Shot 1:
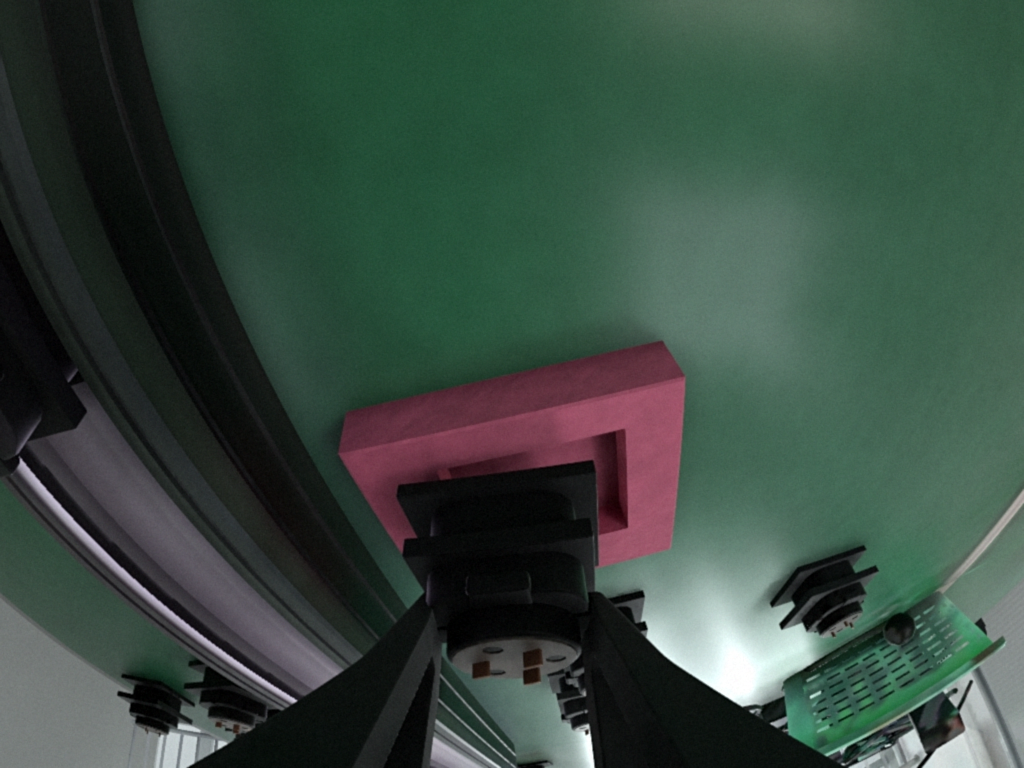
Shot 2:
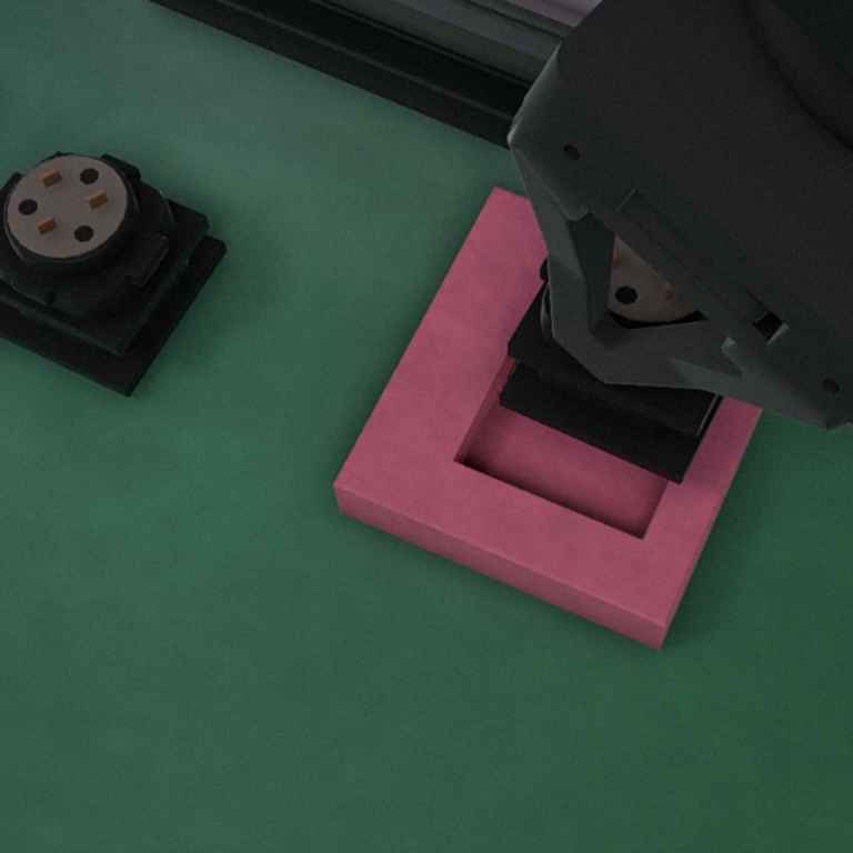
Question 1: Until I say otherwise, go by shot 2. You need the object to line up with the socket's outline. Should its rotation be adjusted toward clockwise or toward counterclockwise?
It should be adjusted toward counterclockwise.

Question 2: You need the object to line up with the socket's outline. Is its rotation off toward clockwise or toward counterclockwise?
It's off toward clockwise.

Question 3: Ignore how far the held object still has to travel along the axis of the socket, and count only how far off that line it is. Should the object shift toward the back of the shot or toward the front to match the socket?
Toward the front

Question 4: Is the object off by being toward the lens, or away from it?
Away from the lens, 7.8 mm.

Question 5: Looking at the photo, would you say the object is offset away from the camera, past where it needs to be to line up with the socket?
Yes

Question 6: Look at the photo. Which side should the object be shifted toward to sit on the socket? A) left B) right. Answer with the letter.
A

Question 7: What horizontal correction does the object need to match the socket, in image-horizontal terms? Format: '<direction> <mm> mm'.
left 7.7 mm

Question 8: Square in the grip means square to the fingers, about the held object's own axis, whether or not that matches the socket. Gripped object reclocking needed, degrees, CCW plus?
-9°

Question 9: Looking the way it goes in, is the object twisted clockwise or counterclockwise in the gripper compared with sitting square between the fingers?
It's twisted counterclockwise in the gripper.

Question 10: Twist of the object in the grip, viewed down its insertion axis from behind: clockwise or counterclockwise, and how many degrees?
Counterclockwise 9°

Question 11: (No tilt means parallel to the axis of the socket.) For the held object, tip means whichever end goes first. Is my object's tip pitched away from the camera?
No.
